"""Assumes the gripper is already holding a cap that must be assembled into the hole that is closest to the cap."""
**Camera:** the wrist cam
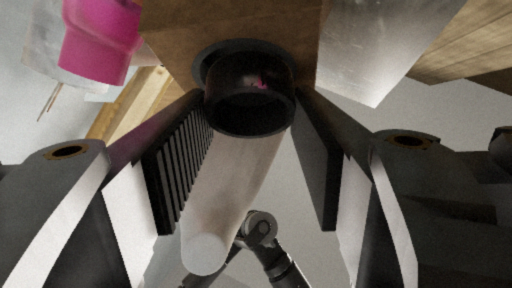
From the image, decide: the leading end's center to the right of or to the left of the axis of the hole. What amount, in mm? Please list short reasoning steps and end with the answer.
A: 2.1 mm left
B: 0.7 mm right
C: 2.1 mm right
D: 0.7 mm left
Leading end at [249, 81], hole at [244, 76]
Gap along the axis ≈ 3.8 mm
Pushed straight in, it lands at [249, 73]
Its miss has a component of 5.1 px to the right
Scale that way ≈ 2.39 px/mm
Offset = 5.1 / 2.39 = 2.1 mm
=> C

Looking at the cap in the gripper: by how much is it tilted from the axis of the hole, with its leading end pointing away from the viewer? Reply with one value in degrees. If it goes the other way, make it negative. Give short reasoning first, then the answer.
If it were straight, the cap would be seen about 56° from end-on
It's seen about 50° from end-on
Its rear end leans 56 - 50 = 6° toward the viewer, so its leading end points away from the viewer
=> 6
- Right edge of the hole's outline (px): [289, 76]
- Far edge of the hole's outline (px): [245, 99]
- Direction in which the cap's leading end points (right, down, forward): [-0.02, -0.89, 0.45]
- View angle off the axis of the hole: 55°
